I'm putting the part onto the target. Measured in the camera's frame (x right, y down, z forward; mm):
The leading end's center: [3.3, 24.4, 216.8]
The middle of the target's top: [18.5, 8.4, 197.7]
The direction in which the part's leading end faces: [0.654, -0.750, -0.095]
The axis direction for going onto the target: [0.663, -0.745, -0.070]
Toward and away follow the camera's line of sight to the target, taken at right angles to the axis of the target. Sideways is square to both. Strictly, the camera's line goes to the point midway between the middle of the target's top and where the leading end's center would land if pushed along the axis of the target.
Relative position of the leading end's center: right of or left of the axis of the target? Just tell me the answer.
left
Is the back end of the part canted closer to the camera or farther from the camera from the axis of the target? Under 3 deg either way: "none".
none
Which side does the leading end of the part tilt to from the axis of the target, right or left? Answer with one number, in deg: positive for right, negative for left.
0
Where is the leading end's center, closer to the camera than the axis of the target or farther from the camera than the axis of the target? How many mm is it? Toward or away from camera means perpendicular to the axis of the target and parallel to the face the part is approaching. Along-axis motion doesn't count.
farther, 17 mm
